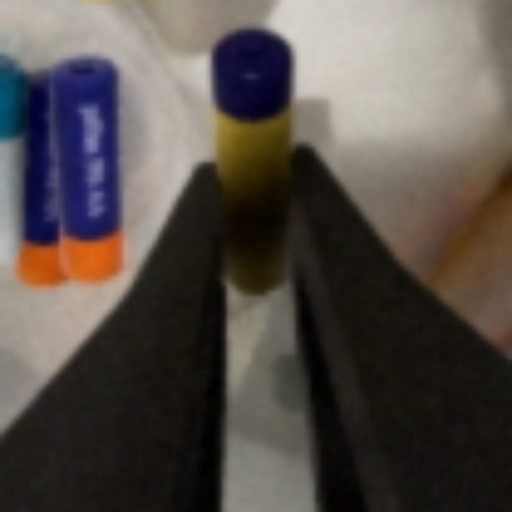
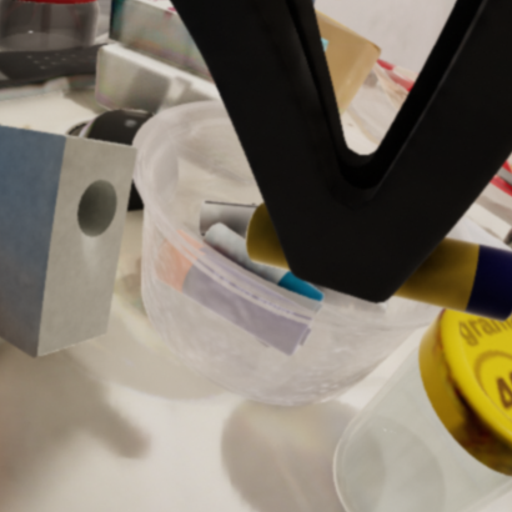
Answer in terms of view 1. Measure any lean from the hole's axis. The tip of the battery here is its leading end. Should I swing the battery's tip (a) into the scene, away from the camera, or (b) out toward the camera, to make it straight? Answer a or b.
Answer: b
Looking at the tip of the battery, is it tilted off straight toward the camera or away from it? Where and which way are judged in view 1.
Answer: Away
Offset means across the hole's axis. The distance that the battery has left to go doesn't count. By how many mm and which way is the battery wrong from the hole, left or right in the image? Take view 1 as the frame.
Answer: 6.1 mm left
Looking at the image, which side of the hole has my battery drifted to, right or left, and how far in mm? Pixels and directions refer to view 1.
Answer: Left, 6.1 mm
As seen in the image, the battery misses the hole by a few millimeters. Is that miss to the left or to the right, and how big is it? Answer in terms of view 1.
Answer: To the left, 6.1 mm
